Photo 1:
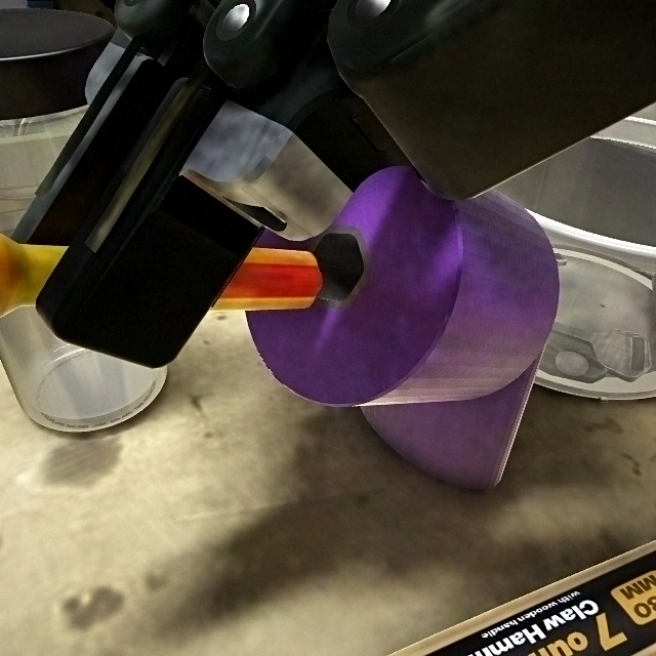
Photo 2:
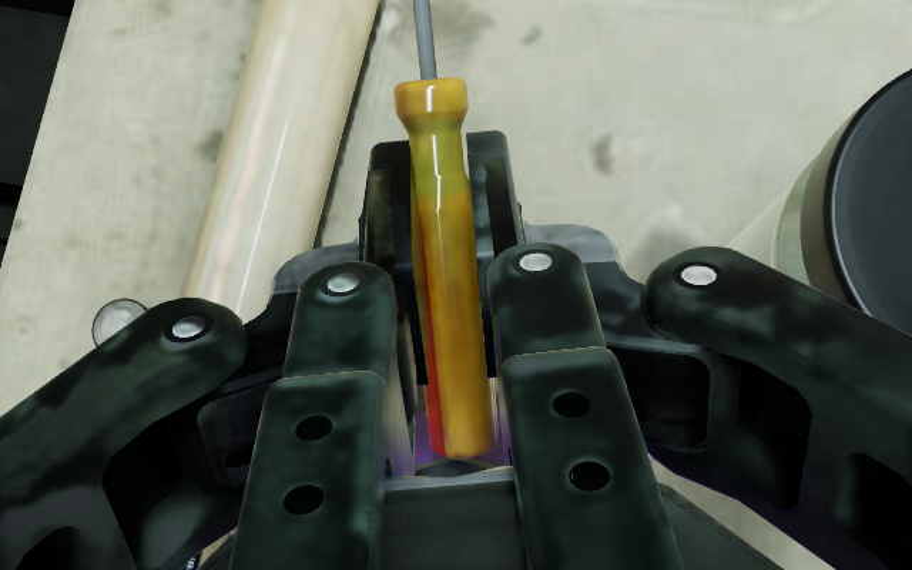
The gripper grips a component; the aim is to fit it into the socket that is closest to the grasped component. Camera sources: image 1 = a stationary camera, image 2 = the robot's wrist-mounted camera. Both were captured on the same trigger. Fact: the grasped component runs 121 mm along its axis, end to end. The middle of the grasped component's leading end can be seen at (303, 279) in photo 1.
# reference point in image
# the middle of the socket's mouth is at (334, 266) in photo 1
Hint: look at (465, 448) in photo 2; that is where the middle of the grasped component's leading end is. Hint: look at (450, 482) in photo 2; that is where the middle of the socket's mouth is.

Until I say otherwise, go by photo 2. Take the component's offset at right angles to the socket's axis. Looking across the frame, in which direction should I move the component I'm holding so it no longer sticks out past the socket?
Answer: To the left.
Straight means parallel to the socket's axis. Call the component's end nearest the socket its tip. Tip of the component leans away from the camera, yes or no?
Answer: No
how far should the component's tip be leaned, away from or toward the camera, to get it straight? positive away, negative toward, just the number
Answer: +7°
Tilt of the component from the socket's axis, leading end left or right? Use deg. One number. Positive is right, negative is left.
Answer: 0
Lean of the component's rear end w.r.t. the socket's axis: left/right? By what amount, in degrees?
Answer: 0°
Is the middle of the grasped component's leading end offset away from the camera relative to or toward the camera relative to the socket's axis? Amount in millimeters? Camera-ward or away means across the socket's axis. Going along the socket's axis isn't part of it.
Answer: Away, 4.6 mm
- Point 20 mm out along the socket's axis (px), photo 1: (260, 249)
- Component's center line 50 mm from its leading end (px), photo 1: (41, 275)
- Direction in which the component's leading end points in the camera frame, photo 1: [0.68, -0.05, 0.73]
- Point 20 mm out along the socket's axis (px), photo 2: (439, 372)
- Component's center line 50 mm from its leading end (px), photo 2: (435, 149)
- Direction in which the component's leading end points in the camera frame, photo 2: [0.09, 0.97, 0.22]
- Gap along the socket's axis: 3.5 mm
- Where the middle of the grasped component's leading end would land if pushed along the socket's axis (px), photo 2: (467, 466)
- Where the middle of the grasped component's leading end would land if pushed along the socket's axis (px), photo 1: (315, 281)
